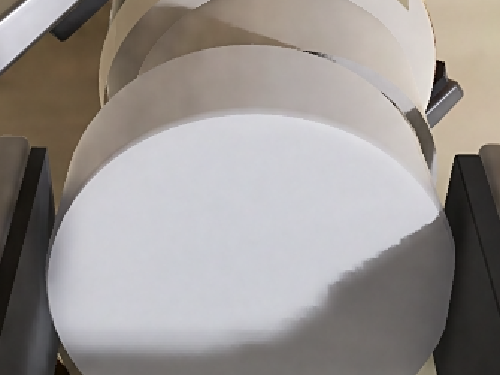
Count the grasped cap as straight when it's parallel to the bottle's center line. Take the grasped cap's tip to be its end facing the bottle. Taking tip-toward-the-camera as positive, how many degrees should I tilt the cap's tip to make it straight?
8 degrees
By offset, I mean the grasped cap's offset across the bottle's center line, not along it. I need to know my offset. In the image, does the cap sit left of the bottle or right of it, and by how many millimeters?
Left of it, 5.1 mm
